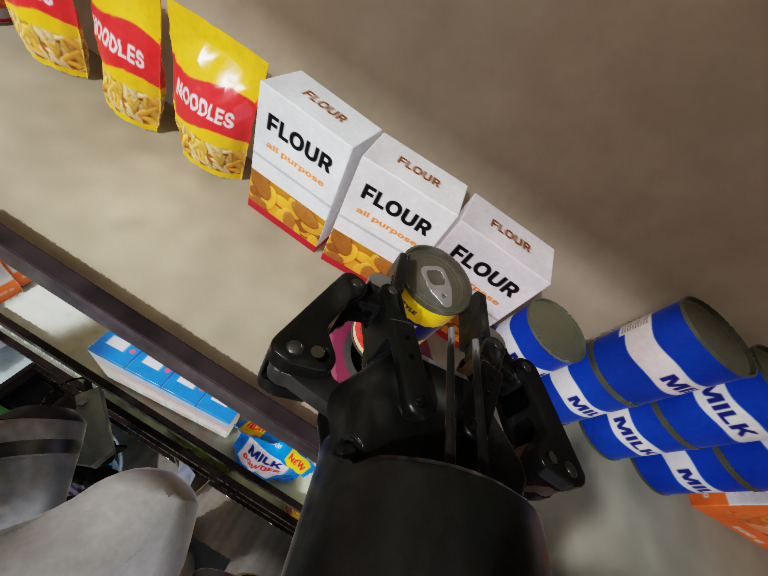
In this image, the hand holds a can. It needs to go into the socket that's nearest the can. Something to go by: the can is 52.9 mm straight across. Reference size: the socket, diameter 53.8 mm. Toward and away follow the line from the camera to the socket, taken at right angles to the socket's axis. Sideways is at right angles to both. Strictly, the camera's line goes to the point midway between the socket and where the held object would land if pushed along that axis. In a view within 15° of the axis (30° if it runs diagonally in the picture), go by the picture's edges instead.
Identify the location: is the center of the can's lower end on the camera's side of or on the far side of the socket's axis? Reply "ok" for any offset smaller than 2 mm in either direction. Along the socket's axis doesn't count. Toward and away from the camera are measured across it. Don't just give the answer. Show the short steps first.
Leading end at [380, 336], socket at [380, 355]
Gap along the axis ≈ 7.2 mm
Pushed straight in, it lands at [377, 339]
Its miss has a component of 8.3 px away from the camera
Scale that way ≈ 0.98 px/mm
Offset = 8.3 / 0.98 = 8.5 mm
So: Far side
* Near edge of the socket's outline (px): [360, 376]
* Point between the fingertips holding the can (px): [435, 280]
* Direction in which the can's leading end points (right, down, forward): [-0.41, 0.53, 0.74]
